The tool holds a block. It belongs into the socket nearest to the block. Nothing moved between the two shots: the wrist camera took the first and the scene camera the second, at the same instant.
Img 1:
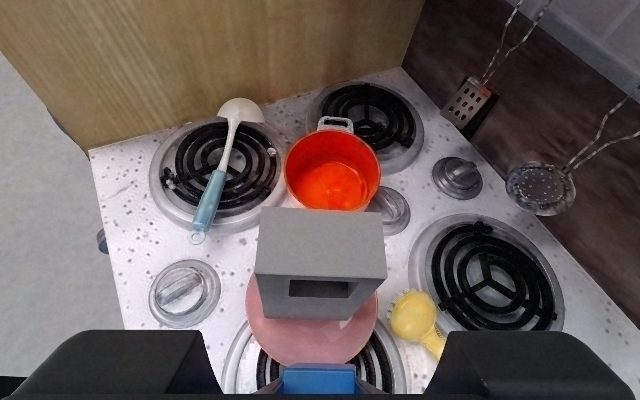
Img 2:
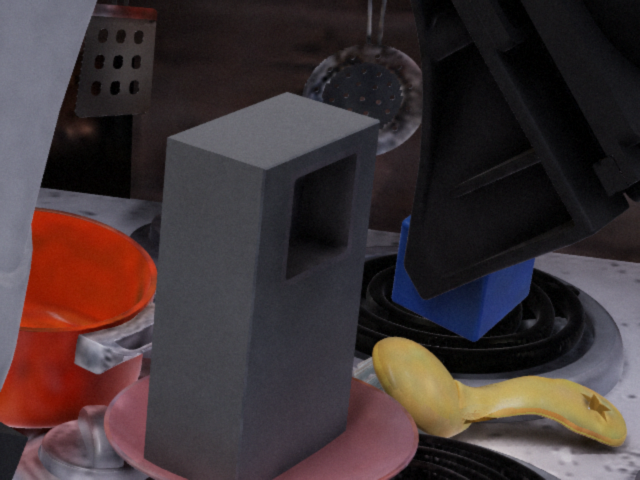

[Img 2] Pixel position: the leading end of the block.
(423, 238)
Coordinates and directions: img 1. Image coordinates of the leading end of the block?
(321, 365)
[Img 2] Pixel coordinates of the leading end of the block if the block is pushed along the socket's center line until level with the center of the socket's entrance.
(322, 204)
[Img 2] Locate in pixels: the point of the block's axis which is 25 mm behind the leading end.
(497, 273)
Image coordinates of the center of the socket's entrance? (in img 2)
(321, 216)
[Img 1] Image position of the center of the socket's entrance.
(321, 289)
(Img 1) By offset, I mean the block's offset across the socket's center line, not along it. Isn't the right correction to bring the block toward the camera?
No
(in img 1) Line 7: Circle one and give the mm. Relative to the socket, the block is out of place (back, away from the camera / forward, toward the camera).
Forward, toward the camera, 3.6 mm
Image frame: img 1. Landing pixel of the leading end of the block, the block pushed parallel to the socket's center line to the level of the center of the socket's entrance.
(322, 287)
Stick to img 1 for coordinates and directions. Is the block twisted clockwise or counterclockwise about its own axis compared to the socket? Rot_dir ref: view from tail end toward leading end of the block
Counterclockwise
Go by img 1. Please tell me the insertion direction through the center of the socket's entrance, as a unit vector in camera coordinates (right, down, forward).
[0.01, -0.86, 0.51]
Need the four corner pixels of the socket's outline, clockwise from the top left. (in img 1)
(289, 279), (359, 282), (347, 298), (288, 296)
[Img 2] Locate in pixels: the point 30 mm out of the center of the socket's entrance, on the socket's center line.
(407, 244)
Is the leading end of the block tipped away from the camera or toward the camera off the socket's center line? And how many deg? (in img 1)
Toward, 8 deg
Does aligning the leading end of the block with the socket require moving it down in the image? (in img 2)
Yes
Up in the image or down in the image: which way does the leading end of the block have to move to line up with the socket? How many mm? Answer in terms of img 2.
Down, 3.3 mm
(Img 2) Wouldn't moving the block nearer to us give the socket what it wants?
No
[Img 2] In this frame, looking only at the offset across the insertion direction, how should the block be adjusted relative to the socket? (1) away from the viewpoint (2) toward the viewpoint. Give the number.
1
